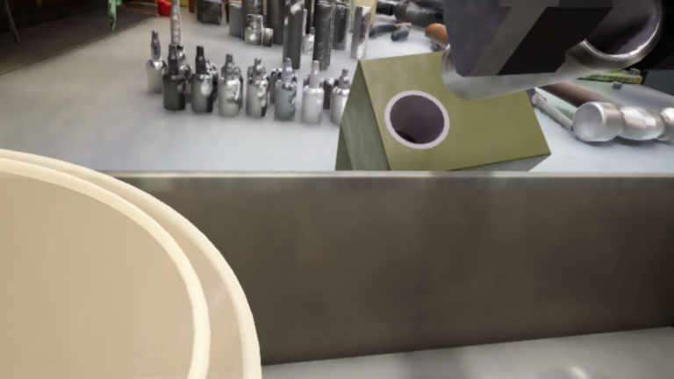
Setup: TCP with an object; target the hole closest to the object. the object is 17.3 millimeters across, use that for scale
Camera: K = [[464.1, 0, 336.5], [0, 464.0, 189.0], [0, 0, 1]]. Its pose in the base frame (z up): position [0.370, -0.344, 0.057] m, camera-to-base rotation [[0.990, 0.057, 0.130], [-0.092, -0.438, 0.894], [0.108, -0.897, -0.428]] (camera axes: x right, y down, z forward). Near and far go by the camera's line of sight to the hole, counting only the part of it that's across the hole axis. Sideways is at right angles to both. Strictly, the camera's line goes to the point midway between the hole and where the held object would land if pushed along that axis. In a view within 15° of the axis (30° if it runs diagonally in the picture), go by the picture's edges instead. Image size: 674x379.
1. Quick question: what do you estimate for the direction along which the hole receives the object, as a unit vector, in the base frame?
[0.01, 0.69, -0.72]

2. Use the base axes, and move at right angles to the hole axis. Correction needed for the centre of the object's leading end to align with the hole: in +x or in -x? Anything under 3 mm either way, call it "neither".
neither

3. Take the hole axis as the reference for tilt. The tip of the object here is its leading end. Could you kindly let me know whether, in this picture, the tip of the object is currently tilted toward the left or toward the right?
The tip is tilted toward the left.

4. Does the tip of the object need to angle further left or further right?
Further right

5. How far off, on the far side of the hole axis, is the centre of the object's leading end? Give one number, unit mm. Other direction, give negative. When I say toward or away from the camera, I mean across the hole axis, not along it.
-5.9

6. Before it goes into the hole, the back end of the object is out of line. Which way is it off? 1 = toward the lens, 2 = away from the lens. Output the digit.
1

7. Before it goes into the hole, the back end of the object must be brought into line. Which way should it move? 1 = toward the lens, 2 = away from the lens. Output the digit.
2

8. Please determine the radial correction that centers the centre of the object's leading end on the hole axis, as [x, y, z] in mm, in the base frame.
[-1.2, 5.6, 5.4]

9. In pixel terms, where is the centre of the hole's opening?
(417, 119)

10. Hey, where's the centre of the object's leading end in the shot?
(471, 67)

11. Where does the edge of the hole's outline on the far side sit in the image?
(430, 99)

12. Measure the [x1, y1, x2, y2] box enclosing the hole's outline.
[389, 94, 444, 144]

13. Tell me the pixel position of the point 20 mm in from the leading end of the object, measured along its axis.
(513, 51)

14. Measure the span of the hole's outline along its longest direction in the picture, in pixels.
56

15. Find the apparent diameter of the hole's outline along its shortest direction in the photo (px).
47

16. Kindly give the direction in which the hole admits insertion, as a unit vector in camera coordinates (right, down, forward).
[-0.13, 0.34, 0.93]

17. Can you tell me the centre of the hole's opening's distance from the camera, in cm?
16.4 cm

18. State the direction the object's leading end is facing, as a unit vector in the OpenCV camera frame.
[-0.16, -0.08, 0.98]

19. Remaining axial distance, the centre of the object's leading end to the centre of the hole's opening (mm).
41.4 mm

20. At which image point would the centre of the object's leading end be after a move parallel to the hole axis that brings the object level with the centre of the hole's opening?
(422, 139)
